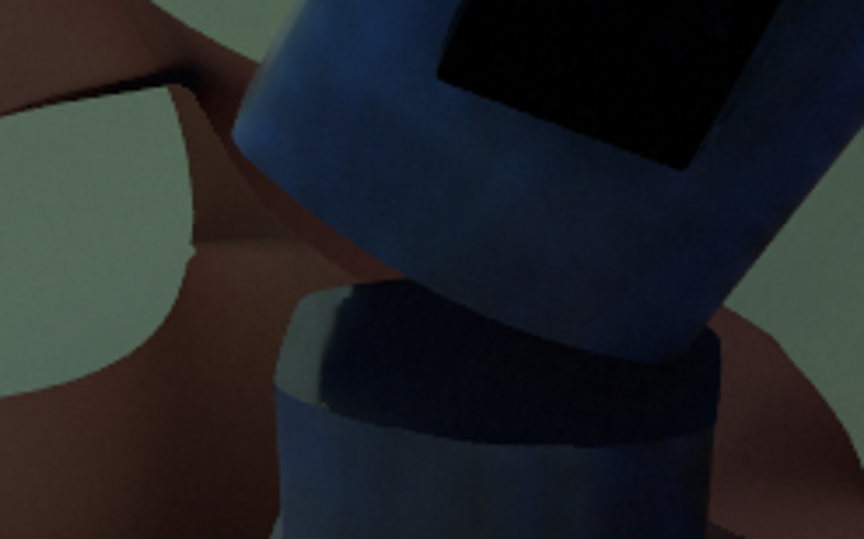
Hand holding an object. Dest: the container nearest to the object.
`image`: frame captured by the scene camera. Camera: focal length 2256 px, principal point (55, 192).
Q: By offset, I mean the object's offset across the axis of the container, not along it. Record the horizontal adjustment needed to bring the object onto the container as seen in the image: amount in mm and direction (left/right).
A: 3.1 mm right
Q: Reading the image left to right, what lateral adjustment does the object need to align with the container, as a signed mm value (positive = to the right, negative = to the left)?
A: +3.1 mm
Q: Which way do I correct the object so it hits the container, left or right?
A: right
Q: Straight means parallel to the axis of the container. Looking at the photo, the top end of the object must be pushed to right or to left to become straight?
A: left
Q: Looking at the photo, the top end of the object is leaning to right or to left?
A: right
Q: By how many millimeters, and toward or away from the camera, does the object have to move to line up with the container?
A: 5.3 mm toward the camera.
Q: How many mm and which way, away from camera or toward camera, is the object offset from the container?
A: 5.3 mm away from the camera.
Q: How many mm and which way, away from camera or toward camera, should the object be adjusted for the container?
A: 5.3 mm toward the camera.
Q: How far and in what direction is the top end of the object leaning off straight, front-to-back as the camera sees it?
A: 2.4° toward the camera
